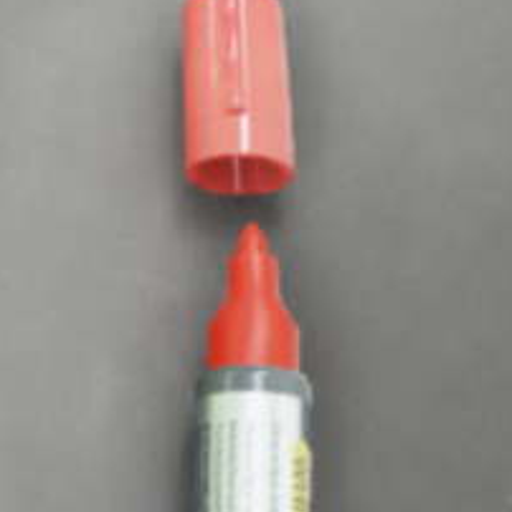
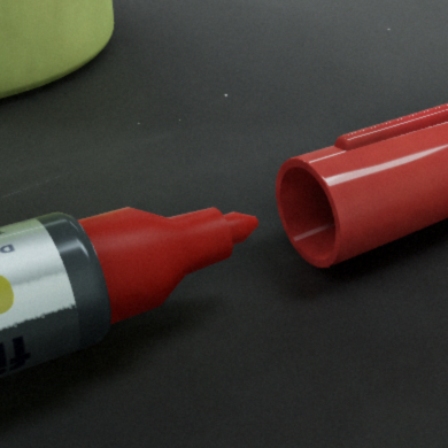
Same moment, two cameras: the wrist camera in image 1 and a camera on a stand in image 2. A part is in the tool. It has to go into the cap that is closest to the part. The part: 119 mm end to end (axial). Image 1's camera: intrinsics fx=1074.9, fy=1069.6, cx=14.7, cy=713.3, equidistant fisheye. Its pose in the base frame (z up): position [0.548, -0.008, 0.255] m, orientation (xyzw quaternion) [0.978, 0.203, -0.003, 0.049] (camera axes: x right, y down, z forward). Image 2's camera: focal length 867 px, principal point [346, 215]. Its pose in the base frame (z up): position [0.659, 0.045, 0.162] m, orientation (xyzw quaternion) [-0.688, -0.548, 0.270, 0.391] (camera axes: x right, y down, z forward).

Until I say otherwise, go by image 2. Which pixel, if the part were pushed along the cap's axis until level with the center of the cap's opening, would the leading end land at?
[311, 202]

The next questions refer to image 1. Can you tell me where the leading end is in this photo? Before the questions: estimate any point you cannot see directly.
[251, 223]

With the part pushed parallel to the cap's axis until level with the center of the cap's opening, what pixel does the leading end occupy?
[250, 169]

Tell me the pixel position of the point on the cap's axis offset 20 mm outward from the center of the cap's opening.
[242, 287]

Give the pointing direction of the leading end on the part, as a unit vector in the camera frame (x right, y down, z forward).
[0.03, -1.00, -0.07]

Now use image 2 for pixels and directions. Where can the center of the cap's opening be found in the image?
[306, 213]

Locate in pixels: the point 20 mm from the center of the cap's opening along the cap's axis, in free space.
[191, 254]

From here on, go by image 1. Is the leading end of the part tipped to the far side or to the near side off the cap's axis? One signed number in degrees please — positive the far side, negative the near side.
1

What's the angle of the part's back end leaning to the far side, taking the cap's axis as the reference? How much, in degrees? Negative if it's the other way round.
-1

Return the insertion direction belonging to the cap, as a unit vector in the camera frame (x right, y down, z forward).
[0.02, -1.00, -0.09]

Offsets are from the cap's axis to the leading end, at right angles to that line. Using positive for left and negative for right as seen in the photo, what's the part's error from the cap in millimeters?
-1.8 mm

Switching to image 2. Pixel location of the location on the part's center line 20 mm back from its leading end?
[129, 261]

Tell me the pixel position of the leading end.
[257, 221]

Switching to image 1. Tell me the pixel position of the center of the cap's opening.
[239, 175]
